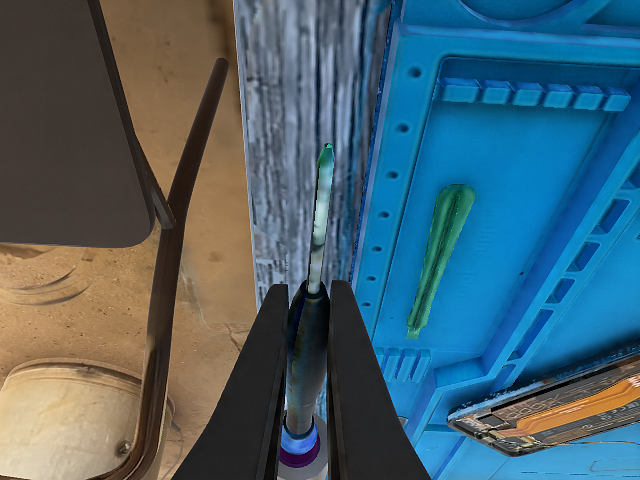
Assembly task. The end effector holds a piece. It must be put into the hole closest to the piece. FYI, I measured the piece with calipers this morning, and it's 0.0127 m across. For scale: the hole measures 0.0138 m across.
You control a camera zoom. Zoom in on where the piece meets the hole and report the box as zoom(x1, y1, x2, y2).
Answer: zoom(240, 330, 390, 480)
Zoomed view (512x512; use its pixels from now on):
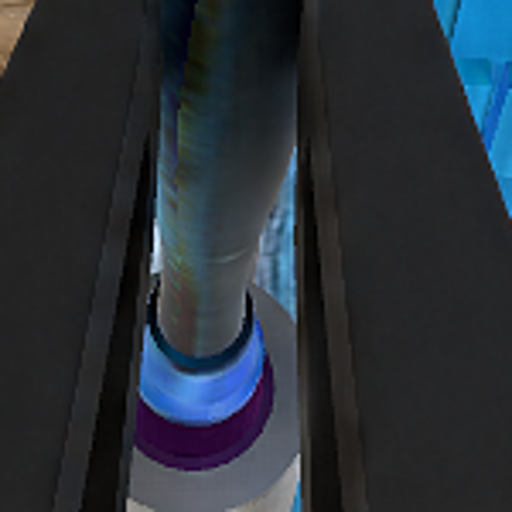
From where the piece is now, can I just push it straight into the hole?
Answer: Not yet. Swing the piece's rear end 4 deg away from the camera, pivoting on its leading end. Then slide it straight in.
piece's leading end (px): [196, 357]
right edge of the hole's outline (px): [263, 392]
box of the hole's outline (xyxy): [123, 315, 263, 458]
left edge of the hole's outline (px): [123, 377]
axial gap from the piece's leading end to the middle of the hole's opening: 7.6 mm
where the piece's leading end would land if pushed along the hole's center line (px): [192, 388]
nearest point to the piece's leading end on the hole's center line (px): [196, 354]
